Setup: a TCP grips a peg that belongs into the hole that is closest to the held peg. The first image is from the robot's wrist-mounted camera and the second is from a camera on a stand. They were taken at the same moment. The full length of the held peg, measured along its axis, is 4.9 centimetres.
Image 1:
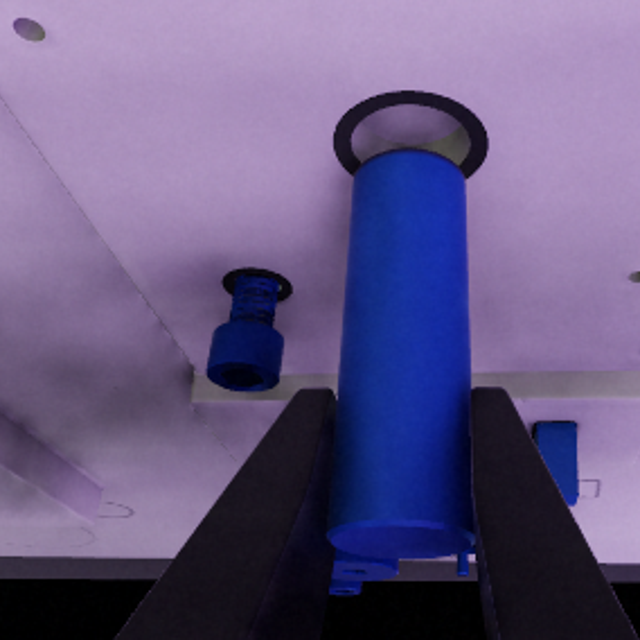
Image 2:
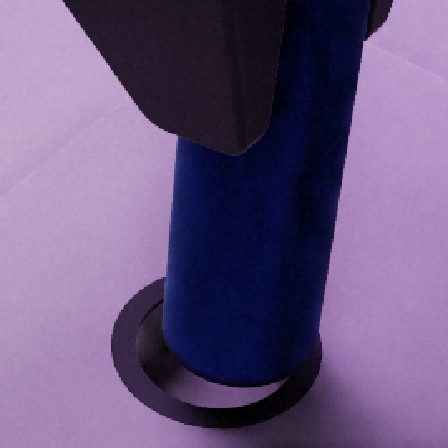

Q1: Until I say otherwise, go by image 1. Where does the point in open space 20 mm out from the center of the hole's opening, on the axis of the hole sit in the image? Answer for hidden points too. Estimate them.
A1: (406, 264)
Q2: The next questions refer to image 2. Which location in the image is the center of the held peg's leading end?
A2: (239, 330)
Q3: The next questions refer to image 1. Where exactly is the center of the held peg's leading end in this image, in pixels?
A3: (409, 182)
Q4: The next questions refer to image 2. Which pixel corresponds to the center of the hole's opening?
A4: (217, 344)
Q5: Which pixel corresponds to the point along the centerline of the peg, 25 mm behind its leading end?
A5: (261, 148)
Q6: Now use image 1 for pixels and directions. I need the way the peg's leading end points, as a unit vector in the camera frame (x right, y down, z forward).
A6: [0.02, -0.82, 0.57]
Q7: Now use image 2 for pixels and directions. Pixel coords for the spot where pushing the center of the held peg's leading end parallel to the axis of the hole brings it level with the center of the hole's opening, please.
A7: (236, 358)
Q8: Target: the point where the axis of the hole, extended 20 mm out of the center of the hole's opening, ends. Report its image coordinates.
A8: (230, 205)
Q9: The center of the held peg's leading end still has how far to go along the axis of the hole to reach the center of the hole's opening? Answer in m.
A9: 0.0043 m
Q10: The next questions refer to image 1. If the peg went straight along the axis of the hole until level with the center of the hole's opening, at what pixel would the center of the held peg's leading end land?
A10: (410, 159)
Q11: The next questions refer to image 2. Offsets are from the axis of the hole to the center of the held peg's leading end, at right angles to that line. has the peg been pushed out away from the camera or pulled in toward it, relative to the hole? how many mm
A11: pulled in toward the camera, 1.7 mm
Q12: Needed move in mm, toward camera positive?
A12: -1.7 mm
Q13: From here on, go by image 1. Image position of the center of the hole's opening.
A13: (410, 147)
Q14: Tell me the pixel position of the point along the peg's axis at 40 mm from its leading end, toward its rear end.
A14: (403, 459)
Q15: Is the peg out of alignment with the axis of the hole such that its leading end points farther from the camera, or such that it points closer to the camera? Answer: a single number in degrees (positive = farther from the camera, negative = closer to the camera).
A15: 0
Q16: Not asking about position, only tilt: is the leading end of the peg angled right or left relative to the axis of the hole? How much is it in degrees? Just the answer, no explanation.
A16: 0°
